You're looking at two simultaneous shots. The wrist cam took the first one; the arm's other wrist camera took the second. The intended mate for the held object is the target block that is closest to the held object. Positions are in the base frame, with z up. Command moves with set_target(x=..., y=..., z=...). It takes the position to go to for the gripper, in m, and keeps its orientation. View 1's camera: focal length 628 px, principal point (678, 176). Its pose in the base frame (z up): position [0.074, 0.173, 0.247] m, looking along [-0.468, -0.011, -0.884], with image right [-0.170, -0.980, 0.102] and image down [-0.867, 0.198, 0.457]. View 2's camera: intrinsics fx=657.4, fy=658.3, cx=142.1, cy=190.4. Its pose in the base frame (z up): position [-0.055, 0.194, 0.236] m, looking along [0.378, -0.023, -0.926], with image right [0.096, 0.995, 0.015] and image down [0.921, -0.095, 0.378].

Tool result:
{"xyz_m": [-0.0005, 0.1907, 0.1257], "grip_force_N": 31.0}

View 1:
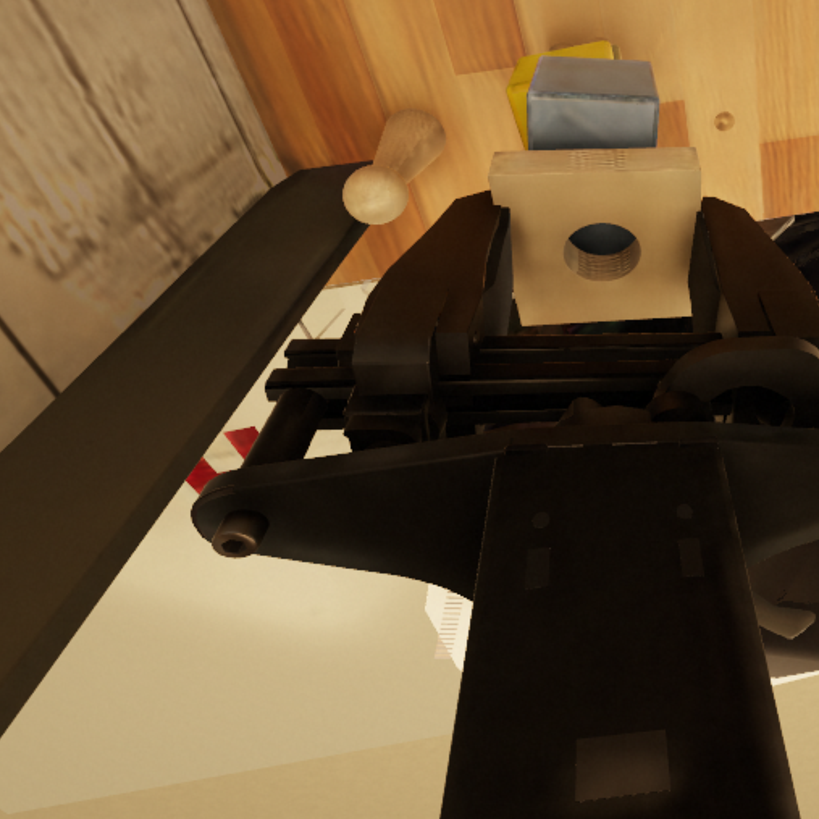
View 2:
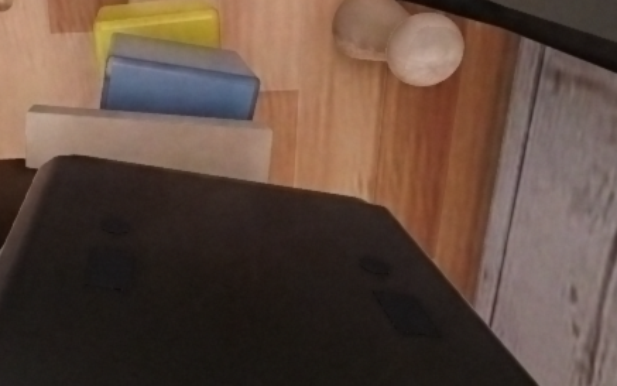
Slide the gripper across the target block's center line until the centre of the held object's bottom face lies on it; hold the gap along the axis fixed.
set_target(x=0.0003, y=0.1937, z=0.1257)
